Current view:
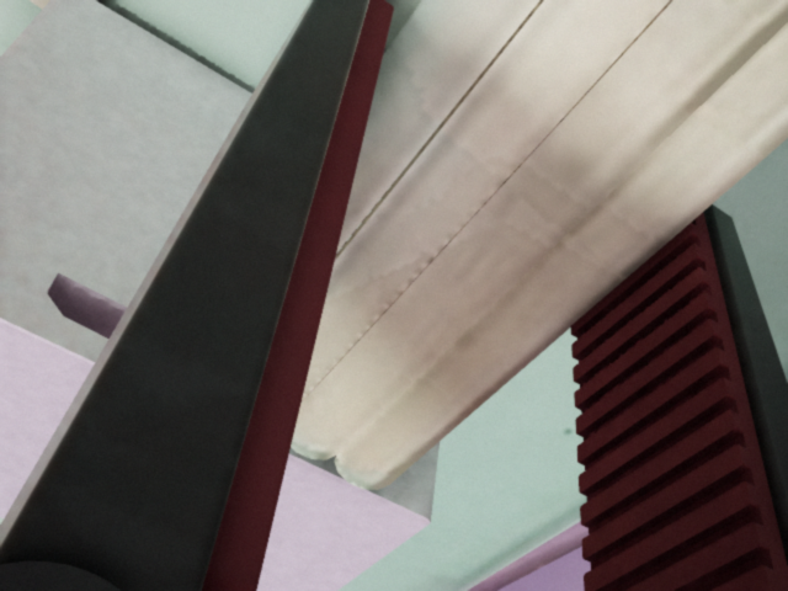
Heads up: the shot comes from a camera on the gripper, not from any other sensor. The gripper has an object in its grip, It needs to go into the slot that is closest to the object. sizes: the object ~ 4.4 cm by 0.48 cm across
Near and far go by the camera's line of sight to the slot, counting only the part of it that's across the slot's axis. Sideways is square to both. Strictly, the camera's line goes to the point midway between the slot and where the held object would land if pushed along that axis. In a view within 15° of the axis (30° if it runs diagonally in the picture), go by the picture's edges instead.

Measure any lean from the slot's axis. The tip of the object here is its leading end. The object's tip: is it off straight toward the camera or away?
Toward, by 2°.

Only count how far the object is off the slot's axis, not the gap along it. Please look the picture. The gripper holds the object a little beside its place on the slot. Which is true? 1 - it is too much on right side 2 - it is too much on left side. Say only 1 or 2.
1

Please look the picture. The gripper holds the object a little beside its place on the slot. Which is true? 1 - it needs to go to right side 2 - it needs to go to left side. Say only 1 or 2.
2

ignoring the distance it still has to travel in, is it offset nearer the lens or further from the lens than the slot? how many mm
nearer the lens, 4.6 mm

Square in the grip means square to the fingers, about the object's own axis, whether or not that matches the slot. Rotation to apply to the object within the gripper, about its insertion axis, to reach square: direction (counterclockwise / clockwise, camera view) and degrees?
counterclockwise, 11°

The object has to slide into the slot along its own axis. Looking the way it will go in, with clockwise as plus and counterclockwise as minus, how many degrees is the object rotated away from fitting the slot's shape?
+10°
